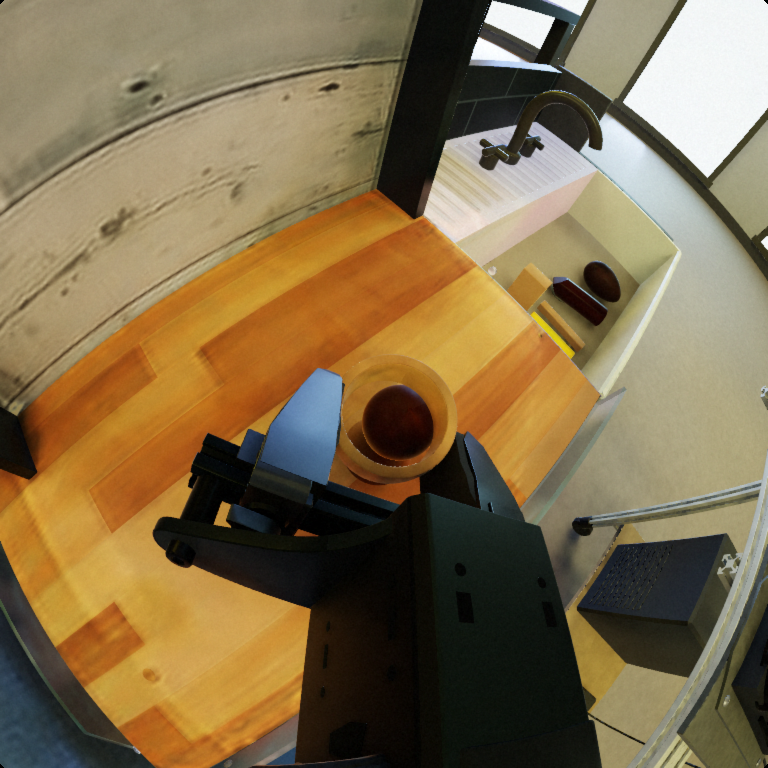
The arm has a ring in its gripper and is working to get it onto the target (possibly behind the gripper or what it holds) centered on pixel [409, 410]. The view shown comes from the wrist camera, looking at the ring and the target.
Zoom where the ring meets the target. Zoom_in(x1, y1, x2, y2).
zoom_in(290, 320, 470, 500)
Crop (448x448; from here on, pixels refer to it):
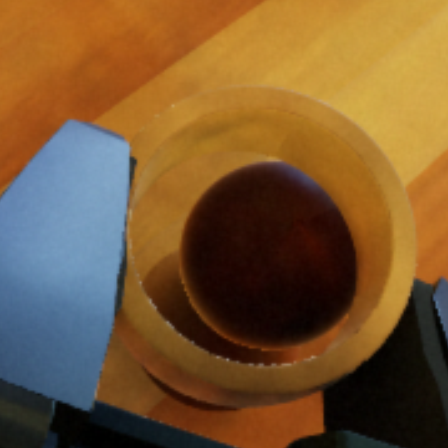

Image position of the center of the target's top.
(298, 224)

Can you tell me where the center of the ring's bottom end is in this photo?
(242, 262)

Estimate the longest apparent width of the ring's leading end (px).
290

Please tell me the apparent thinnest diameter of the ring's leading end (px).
274

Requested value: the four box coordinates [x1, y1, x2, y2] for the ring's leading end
[95, 128, 380, 408]

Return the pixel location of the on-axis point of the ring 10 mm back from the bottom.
(256, 243)

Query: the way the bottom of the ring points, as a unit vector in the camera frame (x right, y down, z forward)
[-0.17, 0.36, 0.92]

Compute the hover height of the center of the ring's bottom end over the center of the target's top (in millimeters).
3.0

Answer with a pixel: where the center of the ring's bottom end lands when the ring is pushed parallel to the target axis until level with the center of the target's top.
(238, 268)

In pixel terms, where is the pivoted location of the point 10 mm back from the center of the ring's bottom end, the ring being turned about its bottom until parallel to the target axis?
(256, 242)

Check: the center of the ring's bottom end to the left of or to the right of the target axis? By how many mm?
9.1 mm left

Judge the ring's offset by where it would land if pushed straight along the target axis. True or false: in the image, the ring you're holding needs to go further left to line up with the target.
False

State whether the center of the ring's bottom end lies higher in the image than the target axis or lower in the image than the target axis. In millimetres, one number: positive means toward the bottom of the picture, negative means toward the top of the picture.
7.2

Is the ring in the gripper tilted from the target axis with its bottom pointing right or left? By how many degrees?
0.5 deg right
